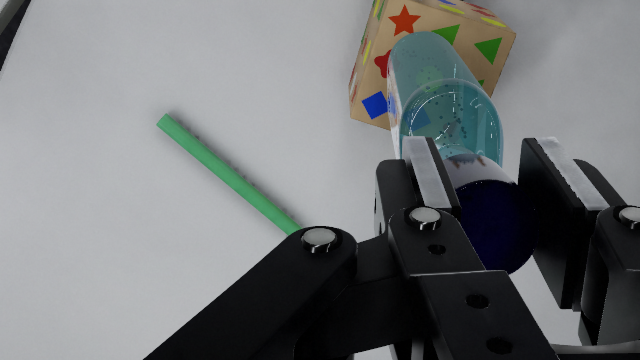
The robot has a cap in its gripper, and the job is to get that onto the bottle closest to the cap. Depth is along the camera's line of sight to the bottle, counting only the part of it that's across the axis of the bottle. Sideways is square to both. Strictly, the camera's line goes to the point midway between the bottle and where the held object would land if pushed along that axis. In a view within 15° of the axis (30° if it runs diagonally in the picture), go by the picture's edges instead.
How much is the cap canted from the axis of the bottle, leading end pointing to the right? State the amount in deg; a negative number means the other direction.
-3

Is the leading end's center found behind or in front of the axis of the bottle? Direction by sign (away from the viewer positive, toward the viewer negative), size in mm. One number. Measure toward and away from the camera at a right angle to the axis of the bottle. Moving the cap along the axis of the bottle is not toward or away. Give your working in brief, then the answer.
Leading end at (465, 196), bottle at (456, 171)
Gap along the axis ≈ 32.3 mm
Pushed straight on, it lands at (448, 151)
Its miss has a component of 21.0 px toward the viewer
Scale that way ≈ 3.17 px/mm
Offset = 21.0 / 3.17 = 6.6 mm
Final answer: -6.6

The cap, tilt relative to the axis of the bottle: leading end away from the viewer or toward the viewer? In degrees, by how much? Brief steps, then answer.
If it were straight, the cap would be seen about 26° from end-on
It's seen about 19° from end-on
Its back end leans 26 - 19 = 7° toward the viewer, so its leading end points away from the viewer
Final answer: 7° away
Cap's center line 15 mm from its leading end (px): (476, 215)
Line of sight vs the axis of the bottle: 24°
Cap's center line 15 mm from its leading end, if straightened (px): (475, 223)
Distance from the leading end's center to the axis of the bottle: 6.6 mm
